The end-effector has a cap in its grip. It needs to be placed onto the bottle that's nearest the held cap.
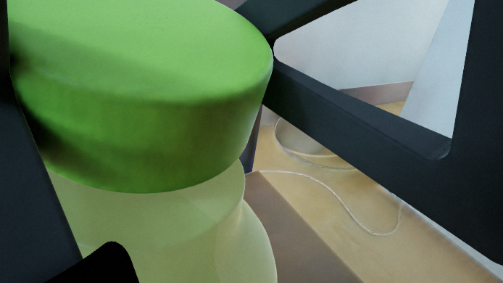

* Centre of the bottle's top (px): (149, 169)
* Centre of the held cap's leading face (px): (147, 111)
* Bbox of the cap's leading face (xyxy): [13, 56, 248, 196]
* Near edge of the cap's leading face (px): (148, 196)
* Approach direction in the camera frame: [-0.18, 0.84, 0.52]
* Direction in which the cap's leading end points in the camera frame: [-0.31, 0.73, 0.61]
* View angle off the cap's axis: 51.3°
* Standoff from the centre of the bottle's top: 7.3 mm
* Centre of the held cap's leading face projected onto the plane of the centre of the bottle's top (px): (148, 138)
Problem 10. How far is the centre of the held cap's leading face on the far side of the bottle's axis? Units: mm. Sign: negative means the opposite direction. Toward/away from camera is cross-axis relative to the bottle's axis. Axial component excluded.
12.3
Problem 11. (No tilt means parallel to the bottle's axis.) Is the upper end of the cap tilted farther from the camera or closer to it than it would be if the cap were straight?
closer
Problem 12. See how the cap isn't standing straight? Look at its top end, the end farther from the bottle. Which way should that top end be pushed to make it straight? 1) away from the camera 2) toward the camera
1
